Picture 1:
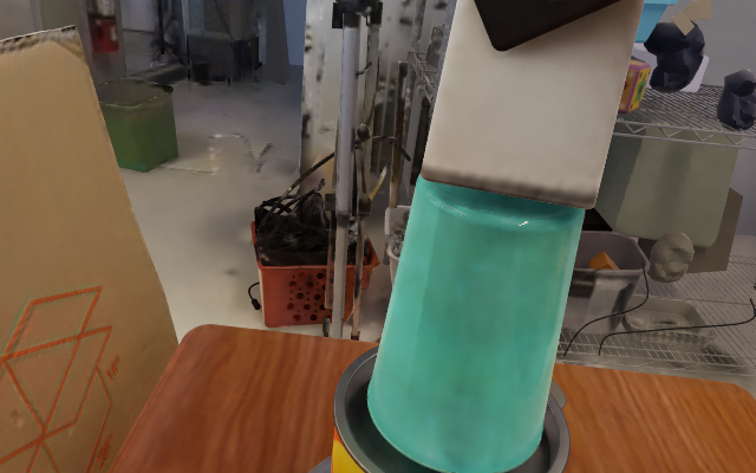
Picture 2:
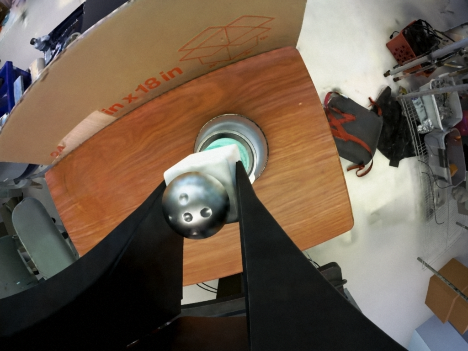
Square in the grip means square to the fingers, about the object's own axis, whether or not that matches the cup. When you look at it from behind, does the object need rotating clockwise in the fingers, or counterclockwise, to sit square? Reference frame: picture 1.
clockwise
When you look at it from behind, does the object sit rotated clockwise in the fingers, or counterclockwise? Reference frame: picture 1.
counterclockwise
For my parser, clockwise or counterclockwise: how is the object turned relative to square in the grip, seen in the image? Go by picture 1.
counterclockwise
